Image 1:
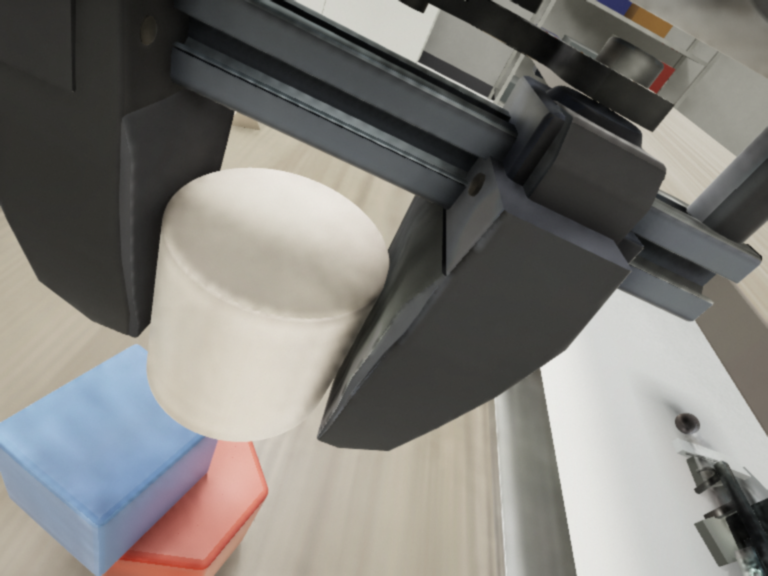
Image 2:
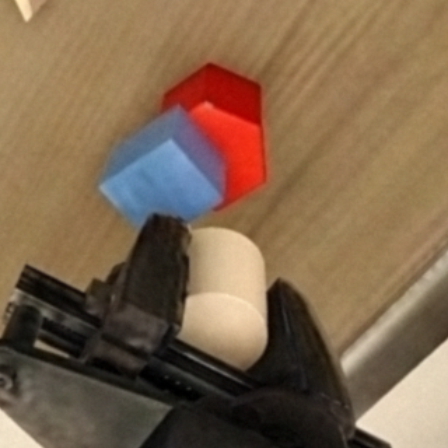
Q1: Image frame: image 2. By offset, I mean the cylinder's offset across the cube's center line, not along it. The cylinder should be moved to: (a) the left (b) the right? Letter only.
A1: a
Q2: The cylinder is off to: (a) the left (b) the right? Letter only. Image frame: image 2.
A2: b
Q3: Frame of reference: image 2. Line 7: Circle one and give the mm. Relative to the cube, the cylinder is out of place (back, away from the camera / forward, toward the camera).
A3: Back, away from the camera, 6 mm
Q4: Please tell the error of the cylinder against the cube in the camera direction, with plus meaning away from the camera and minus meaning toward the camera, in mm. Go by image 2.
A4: +6 mm
